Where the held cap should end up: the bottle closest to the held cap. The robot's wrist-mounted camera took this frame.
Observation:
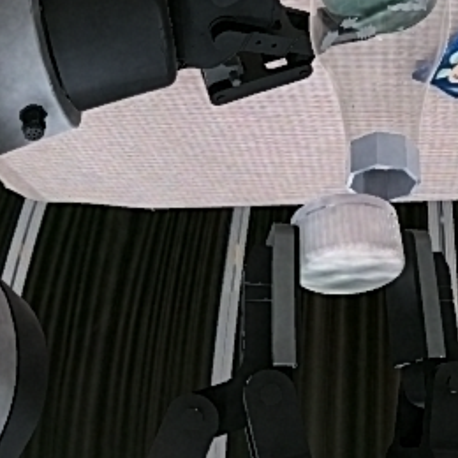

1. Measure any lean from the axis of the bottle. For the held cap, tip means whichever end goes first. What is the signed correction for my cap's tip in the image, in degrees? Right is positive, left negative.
7°
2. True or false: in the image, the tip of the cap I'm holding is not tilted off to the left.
False
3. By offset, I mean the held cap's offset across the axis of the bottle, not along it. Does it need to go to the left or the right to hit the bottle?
right
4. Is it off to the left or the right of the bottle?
left
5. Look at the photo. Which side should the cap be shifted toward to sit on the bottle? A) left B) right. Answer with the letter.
B
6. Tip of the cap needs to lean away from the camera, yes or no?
No
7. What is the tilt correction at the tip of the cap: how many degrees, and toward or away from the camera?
4° toward the camera
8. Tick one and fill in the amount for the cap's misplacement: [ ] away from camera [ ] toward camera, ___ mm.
Toward camera, 15 mm
